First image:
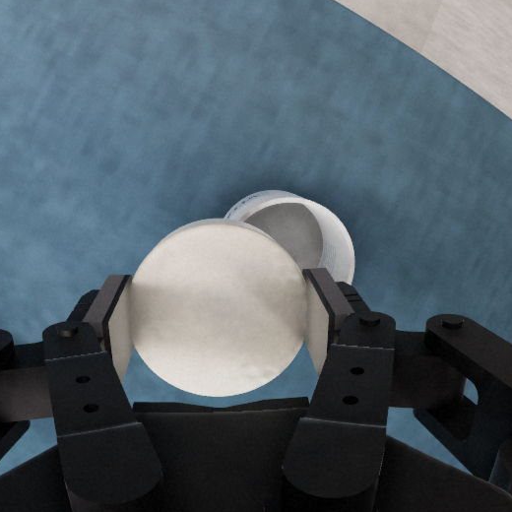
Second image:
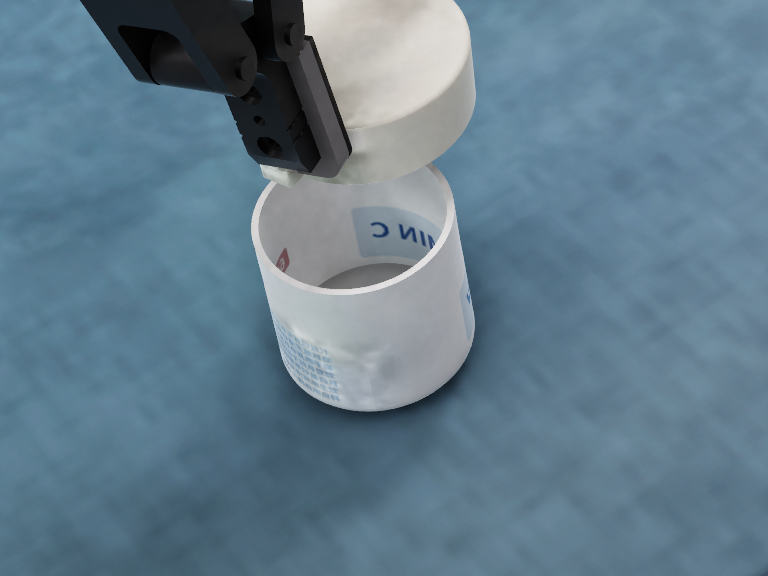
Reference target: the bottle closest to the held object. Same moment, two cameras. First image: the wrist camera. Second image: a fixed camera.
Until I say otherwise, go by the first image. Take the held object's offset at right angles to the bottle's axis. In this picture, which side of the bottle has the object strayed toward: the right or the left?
It has strayed toward the left.
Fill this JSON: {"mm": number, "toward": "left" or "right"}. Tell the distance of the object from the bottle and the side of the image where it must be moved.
{"mm": 24.9, "toward": "right"}
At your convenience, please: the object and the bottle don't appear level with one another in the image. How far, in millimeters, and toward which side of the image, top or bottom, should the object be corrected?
Toward the top, 8.2 mm
